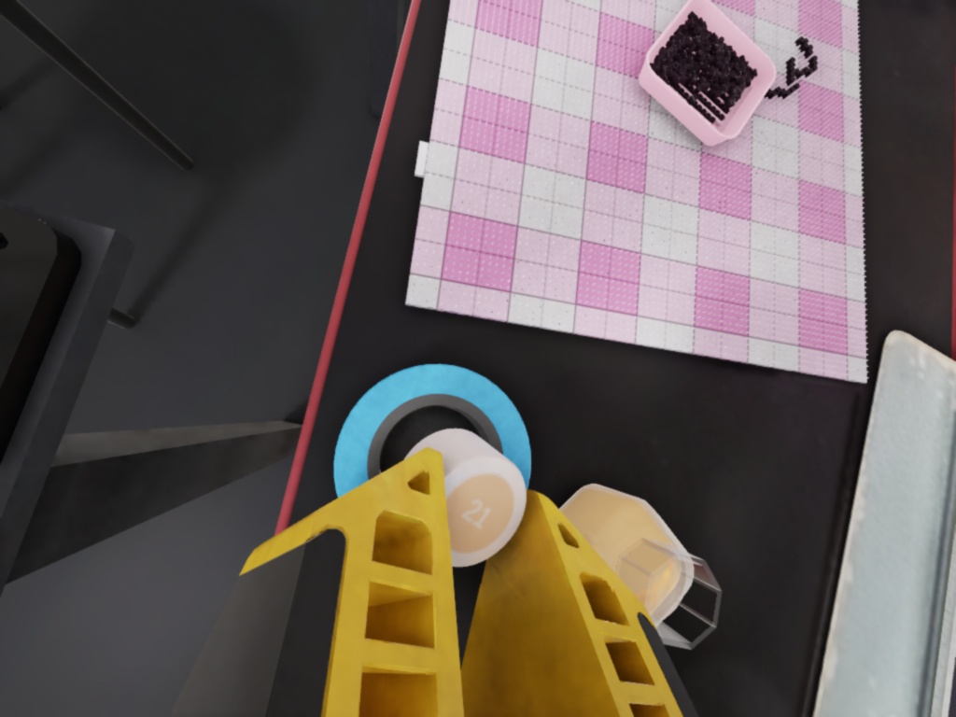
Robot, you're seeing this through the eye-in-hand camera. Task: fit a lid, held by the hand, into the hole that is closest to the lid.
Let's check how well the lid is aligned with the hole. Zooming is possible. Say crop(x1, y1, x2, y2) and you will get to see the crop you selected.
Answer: crop(340, 320, 610, 590)
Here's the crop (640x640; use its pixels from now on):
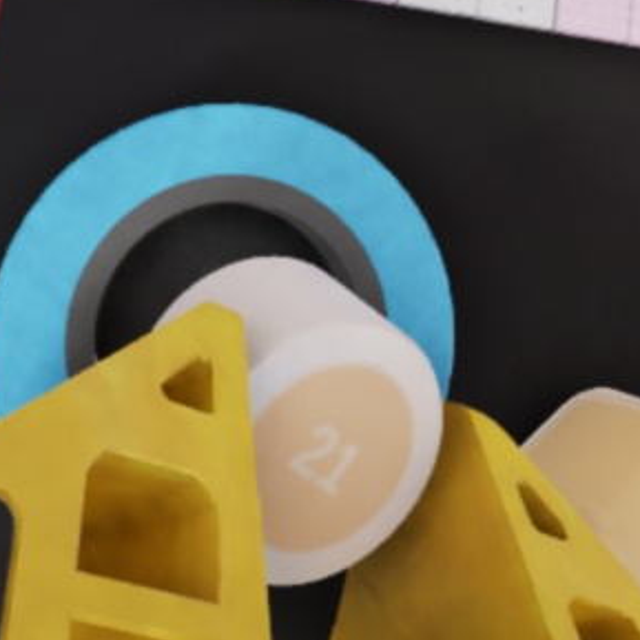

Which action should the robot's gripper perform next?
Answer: Tilt the lid's back end 16 degrees to the left and 18 degrees toward the top of the picture, pivoting on its leading end. Move the lid 2.9 mm toward the top of the picture. Then push it straight in.

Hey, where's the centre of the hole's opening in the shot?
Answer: (232, 337)

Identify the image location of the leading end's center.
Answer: (251, 373)

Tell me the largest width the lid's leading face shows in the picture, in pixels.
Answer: 255 px

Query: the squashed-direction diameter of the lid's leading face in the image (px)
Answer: 201 px

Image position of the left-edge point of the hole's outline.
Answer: (93, 340)

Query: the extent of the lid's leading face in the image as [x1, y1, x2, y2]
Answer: [131, 255, 358, 487]

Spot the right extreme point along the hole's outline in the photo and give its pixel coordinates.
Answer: (363, 333)

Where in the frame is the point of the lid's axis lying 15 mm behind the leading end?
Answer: (310, 439)

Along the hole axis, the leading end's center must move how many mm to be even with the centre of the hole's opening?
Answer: Unclear when looking along the axis: probably 7 to 21 mm. A look from the side would settle it.

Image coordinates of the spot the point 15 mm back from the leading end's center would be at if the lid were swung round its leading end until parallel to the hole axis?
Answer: (273, 395)

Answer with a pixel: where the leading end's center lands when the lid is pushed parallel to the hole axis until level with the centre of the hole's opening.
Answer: (238, 360)
